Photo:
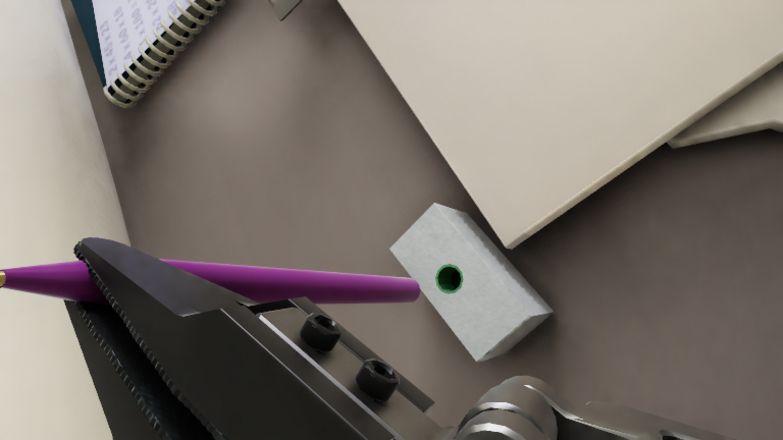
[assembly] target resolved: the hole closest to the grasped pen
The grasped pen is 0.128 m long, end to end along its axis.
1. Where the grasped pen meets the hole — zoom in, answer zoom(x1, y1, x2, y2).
zoom(340, 210, 500, 370)
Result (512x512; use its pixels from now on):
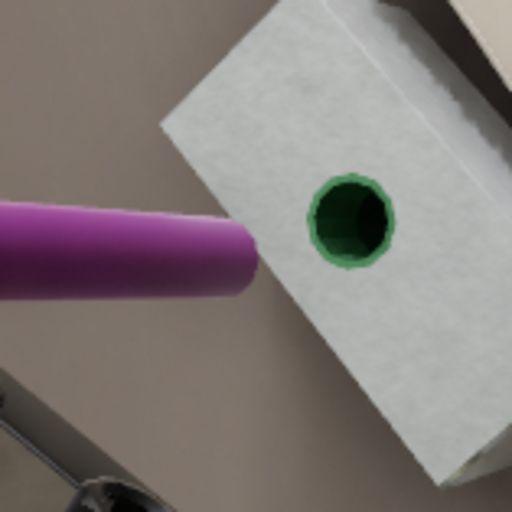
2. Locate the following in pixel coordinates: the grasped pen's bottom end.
(222, 258)
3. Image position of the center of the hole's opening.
(350, 221)
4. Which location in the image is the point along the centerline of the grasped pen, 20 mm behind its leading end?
(129, 255)
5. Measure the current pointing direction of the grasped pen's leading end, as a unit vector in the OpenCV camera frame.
[0.48, 0.13, 0.87]
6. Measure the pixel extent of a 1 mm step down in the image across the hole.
8.2
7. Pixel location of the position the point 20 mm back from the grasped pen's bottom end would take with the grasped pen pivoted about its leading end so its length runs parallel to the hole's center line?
(128, 260)
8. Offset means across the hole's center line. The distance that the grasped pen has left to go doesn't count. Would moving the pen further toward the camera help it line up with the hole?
Yes
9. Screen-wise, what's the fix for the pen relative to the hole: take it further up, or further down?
Take it further up on the screen.
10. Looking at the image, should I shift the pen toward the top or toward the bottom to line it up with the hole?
Shift it toward the top of the image.
